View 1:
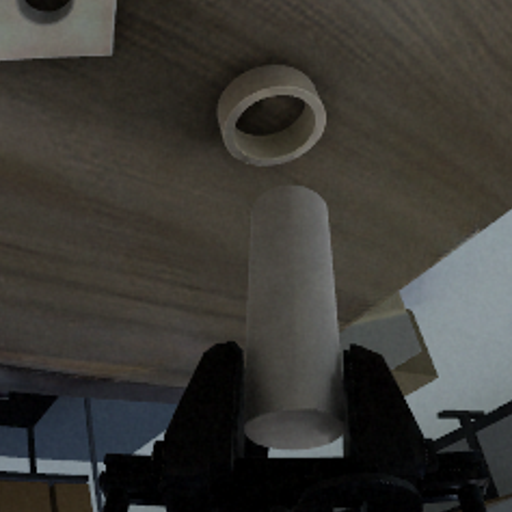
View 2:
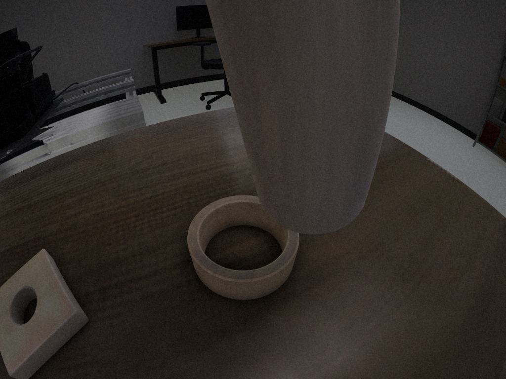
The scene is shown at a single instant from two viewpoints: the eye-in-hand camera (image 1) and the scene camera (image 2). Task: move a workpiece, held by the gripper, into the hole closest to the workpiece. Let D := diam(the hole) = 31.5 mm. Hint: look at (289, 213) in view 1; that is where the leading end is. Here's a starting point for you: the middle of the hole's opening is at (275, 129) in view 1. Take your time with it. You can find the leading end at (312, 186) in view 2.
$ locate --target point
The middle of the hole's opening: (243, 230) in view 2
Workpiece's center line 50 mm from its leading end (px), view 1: (291, 319)
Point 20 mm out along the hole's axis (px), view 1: (288, 164)
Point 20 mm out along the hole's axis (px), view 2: (242, 187)
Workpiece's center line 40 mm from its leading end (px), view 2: (306, 24)
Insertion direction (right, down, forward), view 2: [-0.02, 0.77, 0.63]
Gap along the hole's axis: 26.7 mm
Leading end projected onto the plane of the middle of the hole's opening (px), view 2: (297, 246)
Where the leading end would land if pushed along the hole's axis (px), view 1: (274, 165)

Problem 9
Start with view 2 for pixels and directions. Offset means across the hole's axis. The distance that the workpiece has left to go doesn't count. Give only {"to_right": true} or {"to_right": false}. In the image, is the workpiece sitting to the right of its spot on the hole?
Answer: {"to_right": true}

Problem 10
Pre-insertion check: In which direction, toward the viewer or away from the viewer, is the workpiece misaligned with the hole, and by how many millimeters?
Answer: Toward the viewer, 4.6 mm

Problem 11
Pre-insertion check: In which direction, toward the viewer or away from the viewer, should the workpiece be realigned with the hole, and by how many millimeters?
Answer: Away from the viewer, 4.6 mm

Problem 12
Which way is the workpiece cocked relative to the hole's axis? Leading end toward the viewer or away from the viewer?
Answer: Away

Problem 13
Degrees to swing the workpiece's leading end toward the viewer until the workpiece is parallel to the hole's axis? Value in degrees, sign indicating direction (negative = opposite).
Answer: 12

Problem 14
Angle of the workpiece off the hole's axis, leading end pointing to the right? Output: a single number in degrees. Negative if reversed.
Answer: 10
